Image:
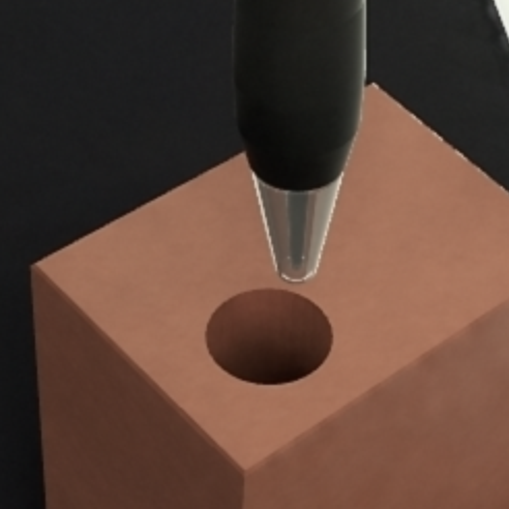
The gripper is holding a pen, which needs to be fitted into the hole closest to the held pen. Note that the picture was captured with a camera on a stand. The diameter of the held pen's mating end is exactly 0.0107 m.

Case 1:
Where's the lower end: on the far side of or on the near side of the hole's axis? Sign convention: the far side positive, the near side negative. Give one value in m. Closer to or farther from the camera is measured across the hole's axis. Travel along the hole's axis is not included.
-0.005
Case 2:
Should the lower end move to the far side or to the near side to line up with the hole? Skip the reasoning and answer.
far side
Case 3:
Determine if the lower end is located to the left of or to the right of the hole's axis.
right
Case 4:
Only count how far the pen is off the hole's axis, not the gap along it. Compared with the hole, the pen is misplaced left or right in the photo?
Right
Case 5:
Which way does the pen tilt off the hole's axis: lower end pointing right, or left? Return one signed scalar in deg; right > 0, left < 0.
2
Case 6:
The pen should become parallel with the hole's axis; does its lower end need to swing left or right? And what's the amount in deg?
2° left
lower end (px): [296, 271]
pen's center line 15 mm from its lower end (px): [298, 147]
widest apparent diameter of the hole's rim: 127 px
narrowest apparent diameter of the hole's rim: 96 px
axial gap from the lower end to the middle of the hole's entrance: 0.015 m
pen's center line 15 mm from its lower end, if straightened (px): [304, 149]
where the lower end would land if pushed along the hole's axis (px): [289, 376]
